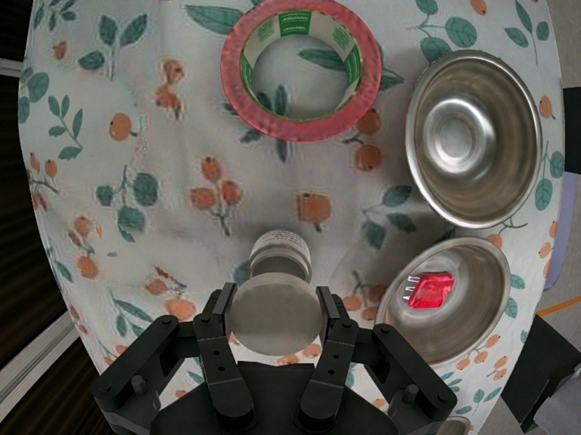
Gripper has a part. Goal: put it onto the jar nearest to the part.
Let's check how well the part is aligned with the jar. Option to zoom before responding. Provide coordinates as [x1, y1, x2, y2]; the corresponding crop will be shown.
[180, 190, 350, 360]
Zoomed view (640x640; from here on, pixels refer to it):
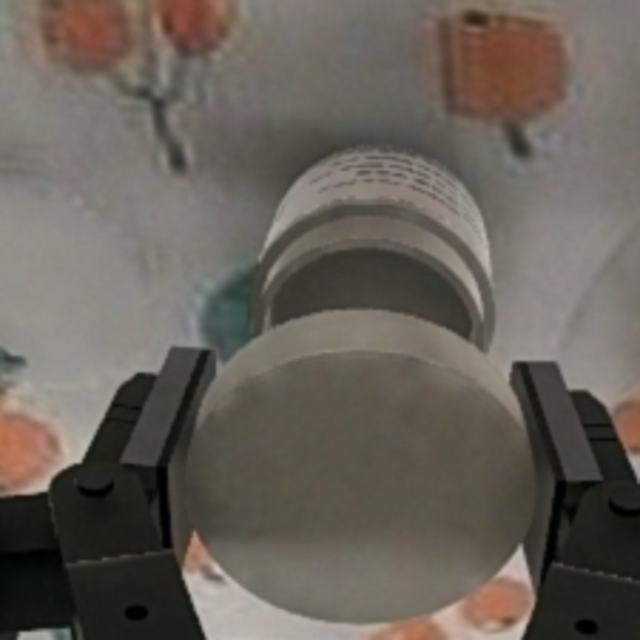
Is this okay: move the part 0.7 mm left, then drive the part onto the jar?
Not yet. Swing the part's rear end 3° left, pivoting on its leading end. Then make that move, and push it straight on.
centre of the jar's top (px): (368, 346)
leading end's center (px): (360, 454)
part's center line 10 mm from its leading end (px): (360, 493)
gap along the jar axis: 35.5 mm
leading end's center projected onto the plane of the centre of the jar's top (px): (371, 347)
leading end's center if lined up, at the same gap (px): (356, 452)
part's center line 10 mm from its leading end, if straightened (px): (356, 491)
